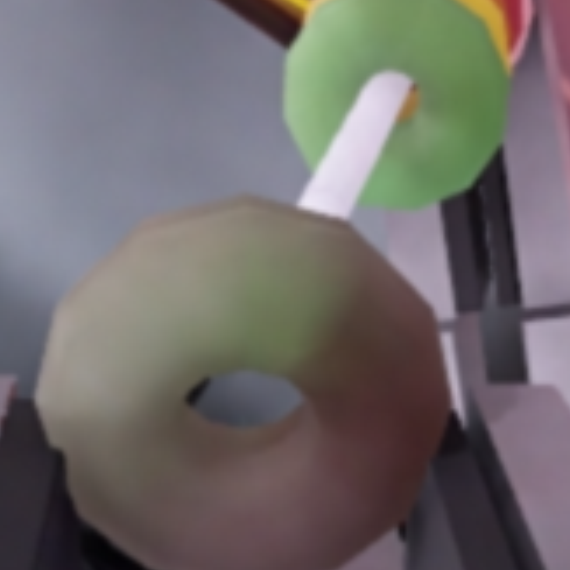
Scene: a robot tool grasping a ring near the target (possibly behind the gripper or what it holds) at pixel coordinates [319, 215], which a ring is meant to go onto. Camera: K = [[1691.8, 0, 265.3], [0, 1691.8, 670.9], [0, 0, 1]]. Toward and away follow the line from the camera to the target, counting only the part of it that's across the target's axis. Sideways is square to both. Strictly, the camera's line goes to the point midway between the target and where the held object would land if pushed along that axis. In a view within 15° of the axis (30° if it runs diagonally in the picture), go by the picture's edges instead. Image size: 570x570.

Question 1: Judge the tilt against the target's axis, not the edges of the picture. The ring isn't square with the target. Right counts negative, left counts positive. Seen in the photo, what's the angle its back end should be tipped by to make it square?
15°
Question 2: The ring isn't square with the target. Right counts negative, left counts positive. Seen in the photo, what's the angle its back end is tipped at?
-15°
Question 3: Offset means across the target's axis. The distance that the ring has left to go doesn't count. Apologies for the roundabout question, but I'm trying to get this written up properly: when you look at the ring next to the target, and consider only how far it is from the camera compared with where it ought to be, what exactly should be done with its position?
Move it farther from the camera
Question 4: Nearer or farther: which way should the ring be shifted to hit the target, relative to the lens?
Farther
